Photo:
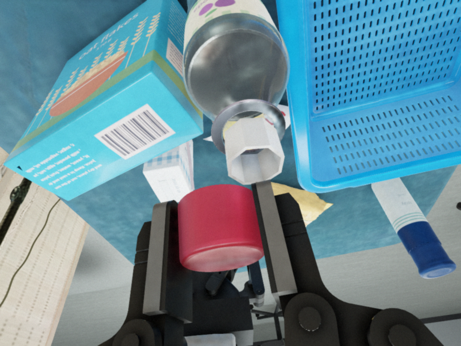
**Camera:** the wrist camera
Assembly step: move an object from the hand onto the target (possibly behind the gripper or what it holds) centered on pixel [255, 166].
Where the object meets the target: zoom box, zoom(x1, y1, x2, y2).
zoom(110, 100, 330, 320)
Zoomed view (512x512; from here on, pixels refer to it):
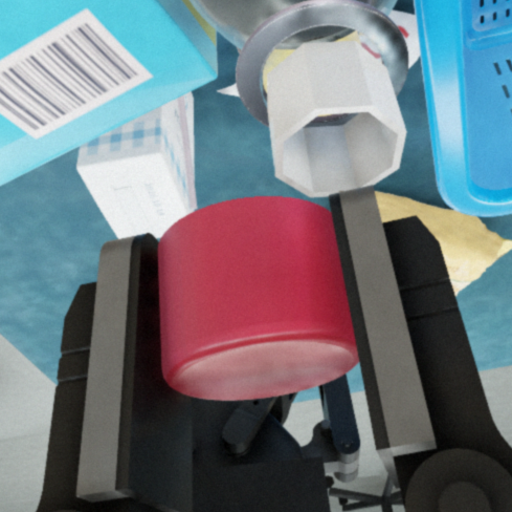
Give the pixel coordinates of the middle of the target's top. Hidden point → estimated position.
(339, 154)
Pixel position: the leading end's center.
(250, 244)
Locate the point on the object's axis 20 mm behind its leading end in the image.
(265, 367)
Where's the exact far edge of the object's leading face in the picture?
(261, 281)
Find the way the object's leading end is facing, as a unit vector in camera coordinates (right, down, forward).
[-0.13, -0.83, 0.55]
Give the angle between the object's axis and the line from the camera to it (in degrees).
63°
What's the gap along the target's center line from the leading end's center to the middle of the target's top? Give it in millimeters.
15 mm
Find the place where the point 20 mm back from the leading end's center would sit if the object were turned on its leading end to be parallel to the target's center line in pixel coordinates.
(259, 361)
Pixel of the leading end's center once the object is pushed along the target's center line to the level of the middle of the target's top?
(245, 173)
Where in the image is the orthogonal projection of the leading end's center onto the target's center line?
(354, 225)
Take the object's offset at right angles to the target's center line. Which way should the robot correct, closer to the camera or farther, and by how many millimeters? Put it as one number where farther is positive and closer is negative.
-1 mm
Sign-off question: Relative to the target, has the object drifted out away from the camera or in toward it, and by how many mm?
Out away from the camera, 1 mm
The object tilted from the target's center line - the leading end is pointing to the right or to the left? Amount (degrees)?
Left, 2°
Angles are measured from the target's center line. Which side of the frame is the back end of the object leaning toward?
Right
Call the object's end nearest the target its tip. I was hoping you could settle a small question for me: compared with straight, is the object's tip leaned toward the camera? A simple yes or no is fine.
Yes
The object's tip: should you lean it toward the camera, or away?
away
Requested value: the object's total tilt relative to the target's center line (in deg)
9°
